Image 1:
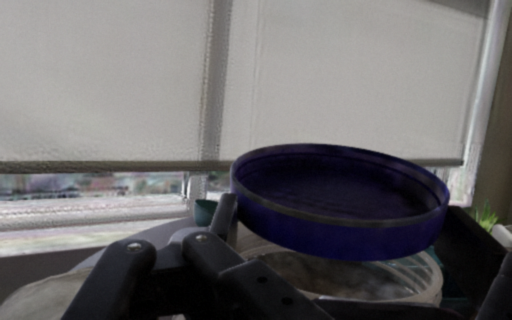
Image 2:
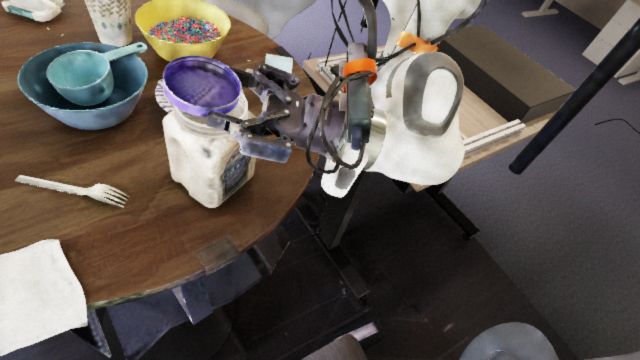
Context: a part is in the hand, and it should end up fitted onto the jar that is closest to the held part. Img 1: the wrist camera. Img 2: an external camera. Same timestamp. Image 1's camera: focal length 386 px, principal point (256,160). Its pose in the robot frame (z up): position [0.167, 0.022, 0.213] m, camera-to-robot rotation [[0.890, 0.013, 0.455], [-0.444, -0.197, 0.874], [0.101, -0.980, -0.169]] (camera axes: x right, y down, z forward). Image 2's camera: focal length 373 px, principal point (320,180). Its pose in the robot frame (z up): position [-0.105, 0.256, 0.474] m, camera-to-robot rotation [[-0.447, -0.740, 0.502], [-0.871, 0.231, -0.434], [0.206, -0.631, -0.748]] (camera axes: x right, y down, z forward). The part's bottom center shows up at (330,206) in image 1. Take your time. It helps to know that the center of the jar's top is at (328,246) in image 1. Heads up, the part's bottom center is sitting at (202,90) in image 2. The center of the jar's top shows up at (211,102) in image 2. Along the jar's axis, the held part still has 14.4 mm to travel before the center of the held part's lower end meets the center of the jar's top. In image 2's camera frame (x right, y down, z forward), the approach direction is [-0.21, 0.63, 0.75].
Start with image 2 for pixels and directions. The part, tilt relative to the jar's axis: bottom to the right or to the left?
left

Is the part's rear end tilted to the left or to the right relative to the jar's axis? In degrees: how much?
right, 8°

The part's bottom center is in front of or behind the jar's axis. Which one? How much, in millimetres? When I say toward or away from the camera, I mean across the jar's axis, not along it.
behind, 4 mm

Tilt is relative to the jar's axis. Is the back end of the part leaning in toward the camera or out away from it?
toward

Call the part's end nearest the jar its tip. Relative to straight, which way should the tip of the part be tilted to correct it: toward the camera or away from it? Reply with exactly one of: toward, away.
toward

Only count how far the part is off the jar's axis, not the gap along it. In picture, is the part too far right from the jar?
No
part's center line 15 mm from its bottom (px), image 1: (334,175)
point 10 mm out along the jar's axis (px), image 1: (331,224)
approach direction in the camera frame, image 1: [-0.10, 0.98, 0.17]
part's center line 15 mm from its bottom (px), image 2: (203,81)
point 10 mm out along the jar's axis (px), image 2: (211,95)
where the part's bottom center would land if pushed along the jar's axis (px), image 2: (202,99)
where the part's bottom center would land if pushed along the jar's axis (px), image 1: (326,236)

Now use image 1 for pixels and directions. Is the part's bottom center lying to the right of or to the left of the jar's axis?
left

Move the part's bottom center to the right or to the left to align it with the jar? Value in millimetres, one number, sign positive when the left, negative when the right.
-1
